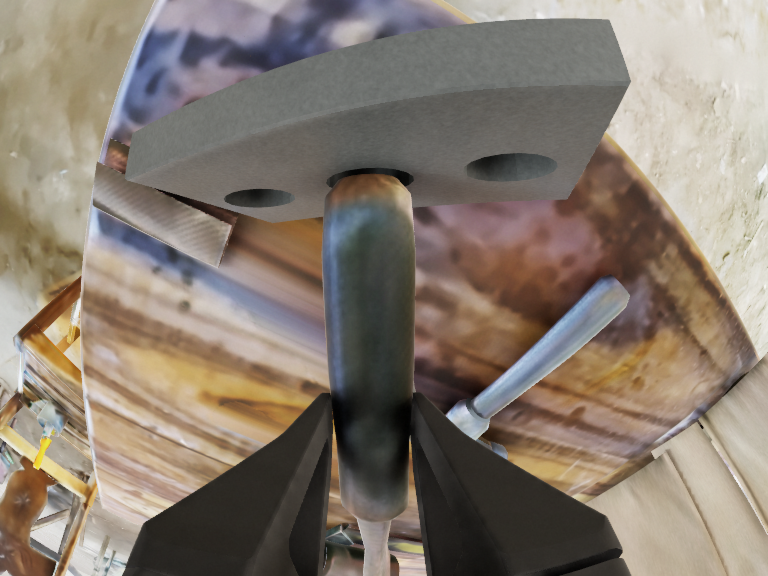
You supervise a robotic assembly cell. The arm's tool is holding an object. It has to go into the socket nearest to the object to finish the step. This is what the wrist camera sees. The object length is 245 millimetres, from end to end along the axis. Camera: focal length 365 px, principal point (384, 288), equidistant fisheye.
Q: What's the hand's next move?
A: Swing the object's back end 3 degrees toward the camera, pivoting on its leading end. Shift the object 0.7 mm right and 3.2 mm away from the camera. Then guide it straight in.
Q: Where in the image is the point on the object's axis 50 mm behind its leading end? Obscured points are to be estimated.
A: (370, 345)
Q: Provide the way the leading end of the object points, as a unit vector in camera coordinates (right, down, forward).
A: [-0.02, -1.00, -0.02]
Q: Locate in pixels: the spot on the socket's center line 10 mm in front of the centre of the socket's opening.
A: (369, 211)
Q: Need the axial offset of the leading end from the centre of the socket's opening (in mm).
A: 1.0 mm
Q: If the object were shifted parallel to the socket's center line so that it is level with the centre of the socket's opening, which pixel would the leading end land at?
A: (367, 178)
